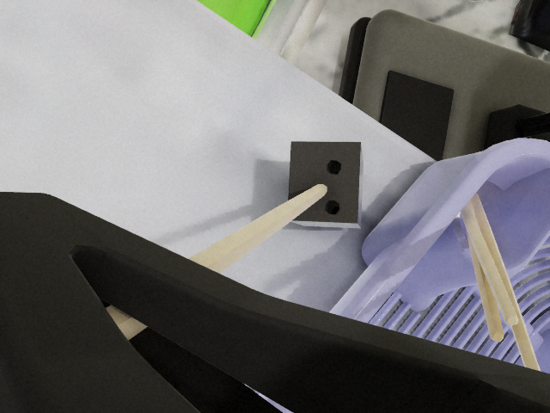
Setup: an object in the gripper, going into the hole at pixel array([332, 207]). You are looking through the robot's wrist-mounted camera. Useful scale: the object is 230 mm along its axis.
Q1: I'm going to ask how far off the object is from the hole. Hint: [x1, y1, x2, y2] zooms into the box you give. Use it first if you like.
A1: [280, 140, 380, 240]
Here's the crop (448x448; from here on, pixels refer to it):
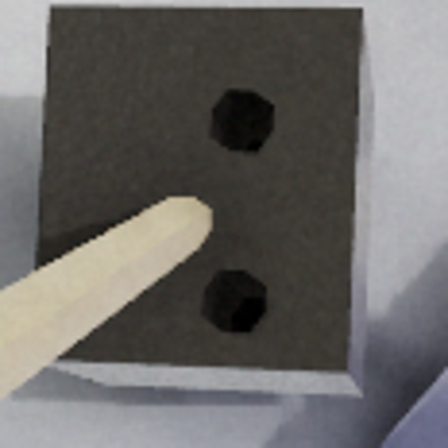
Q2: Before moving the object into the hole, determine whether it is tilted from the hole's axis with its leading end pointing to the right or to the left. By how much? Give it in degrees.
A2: 2° right
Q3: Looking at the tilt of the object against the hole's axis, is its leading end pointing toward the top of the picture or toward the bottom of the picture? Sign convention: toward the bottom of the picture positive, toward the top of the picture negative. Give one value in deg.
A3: -12
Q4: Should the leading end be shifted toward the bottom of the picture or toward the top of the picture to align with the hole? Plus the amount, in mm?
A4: 8.3 mm down
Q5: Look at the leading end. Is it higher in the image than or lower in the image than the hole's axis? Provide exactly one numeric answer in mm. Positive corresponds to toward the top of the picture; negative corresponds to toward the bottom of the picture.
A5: 8.3
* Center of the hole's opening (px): (234, 301)
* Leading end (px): (186, 221)
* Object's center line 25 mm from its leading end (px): (152, 243)
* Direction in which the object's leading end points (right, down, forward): [0.23, -0.12, 0.97]
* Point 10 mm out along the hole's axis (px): (226, 293)
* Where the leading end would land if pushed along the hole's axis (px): (192, 229)
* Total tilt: 12°
